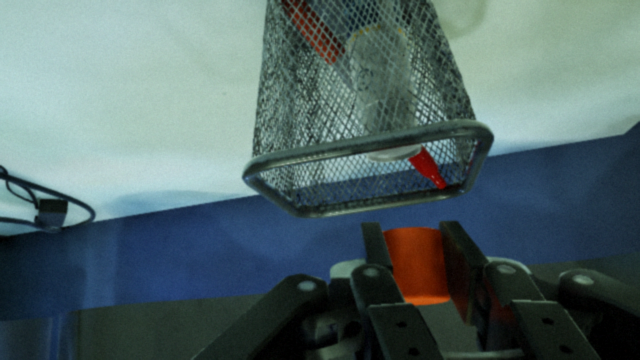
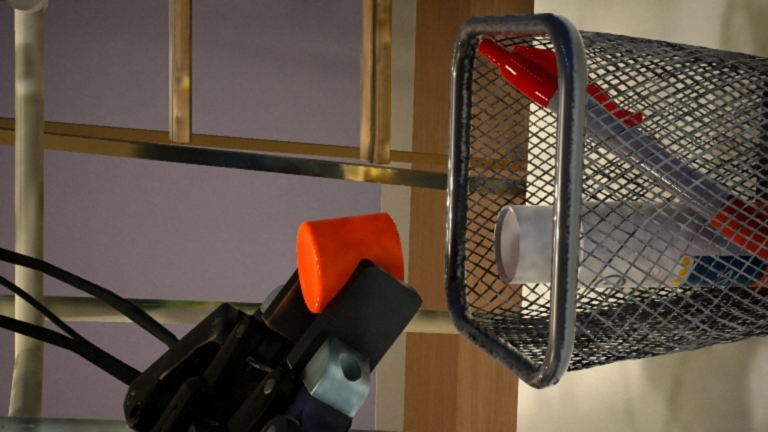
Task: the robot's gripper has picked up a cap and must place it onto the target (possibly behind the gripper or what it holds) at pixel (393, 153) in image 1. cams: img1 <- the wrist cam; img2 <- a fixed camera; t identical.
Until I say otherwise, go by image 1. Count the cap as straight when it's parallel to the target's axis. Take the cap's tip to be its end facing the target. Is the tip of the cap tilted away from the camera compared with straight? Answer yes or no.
yes

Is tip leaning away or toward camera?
away

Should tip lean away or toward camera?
toward

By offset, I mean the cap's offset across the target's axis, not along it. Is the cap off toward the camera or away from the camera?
toward the camera

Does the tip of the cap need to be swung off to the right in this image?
No.
